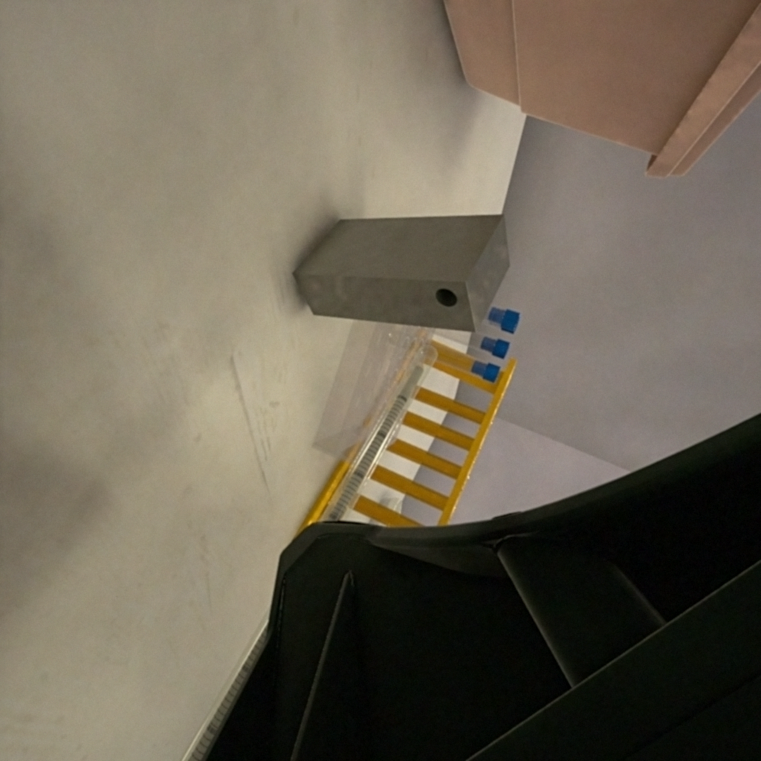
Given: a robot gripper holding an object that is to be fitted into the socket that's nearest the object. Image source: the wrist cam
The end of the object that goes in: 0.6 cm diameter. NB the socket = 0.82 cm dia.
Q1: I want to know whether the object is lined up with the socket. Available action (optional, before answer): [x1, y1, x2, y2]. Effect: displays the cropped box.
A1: [360, 260, 560, 460]
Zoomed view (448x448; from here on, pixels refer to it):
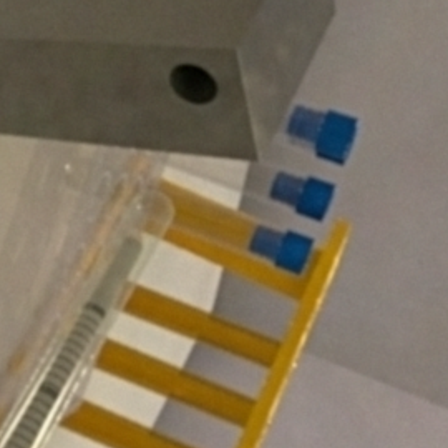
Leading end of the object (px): [159, 197]
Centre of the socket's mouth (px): [193, 84]
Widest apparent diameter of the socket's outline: 52 px
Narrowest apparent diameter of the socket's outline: 37 px
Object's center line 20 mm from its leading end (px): [92, 315]
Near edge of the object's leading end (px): [164, 188]
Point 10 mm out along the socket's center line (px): [168, 126]
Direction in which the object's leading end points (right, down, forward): [0.48, -0.79, 0.38]
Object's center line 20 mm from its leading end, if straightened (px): [98, 306]
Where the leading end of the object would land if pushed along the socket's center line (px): [230, 70]
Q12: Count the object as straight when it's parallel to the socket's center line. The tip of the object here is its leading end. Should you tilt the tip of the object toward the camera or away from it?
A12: away
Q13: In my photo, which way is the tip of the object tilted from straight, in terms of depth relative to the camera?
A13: Toward the camera
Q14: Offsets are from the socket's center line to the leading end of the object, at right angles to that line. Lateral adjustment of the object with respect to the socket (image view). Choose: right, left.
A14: Left
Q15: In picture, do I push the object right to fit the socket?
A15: No
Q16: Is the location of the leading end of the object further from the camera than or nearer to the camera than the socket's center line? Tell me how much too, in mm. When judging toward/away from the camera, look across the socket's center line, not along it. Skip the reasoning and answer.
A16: 6.6 mm nearer
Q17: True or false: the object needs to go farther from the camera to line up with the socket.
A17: True
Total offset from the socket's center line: 7.6 mm
